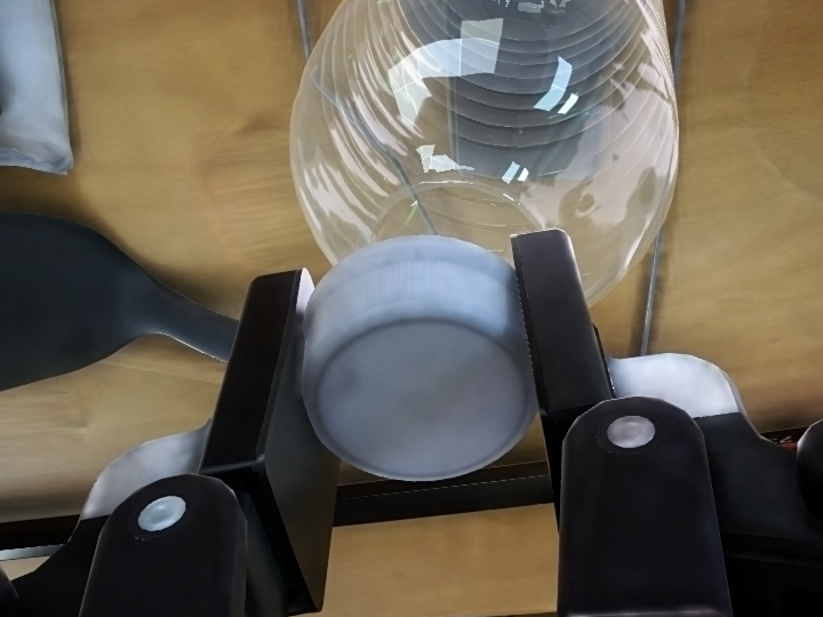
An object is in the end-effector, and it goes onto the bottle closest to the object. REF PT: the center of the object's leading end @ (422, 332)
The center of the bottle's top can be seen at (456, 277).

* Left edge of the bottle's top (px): (352, 254)
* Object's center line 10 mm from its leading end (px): (423, 388)
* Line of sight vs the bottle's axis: 35 degrees
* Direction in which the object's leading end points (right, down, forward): [-0.06, -0.57, 0.82]
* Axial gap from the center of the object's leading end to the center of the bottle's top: 12.4 mm
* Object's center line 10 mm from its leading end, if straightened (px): (409, 386)
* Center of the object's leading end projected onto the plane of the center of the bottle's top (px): (436, 273)
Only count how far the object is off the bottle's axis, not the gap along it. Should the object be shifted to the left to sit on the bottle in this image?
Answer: No
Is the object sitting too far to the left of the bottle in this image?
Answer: Yes
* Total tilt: 9 degrees
